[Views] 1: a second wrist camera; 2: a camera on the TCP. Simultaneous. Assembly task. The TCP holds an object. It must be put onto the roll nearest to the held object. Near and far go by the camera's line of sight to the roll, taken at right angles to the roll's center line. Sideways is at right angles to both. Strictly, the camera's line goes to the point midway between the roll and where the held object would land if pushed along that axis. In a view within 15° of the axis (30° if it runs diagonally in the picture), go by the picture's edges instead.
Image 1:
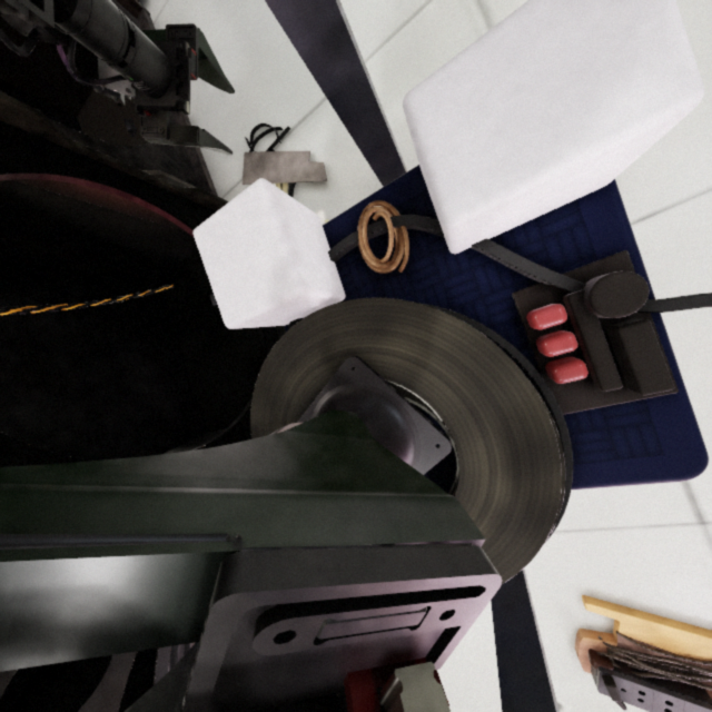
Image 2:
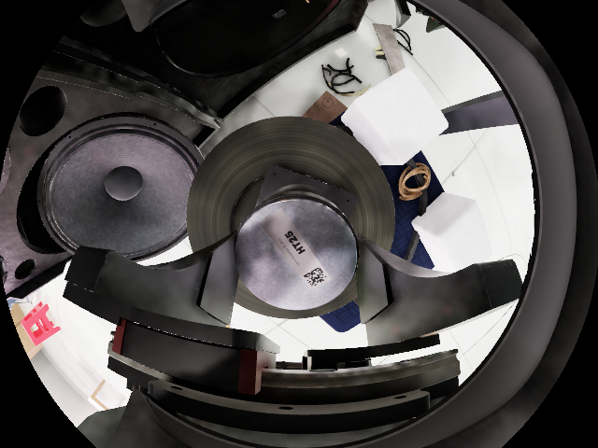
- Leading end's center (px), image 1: (363, 437)
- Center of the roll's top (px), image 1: (370, 456)
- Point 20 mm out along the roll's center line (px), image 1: (361, 472)
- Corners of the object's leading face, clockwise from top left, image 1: (353, 351), (456, 444), (371, 516), (290, 432)
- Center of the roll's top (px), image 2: (287, 231)
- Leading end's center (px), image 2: (299, 222)
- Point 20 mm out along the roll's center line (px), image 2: (285, 238)
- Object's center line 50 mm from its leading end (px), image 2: (297, 240)
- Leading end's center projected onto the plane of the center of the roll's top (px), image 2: (299, 222)
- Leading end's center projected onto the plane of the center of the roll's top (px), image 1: (363, 436)
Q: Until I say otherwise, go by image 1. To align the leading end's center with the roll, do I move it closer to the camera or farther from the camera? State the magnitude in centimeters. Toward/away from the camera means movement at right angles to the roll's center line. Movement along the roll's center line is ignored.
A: Farther, 0.98 cm
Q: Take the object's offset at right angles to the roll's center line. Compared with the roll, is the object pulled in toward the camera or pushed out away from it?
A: Pulled in
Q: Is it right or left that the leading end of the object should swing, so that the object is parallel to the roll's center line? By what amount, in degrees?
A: Right, 1 deg
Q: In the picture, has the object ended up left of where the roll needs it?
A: Yes
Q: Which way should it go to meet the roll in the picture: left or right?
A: Right
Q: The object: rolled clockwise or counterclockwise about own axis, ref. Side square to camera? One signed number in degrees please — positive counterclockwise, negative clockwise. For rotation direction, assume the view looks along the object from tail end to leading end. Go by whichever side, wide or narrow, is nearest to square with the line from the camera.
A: -6
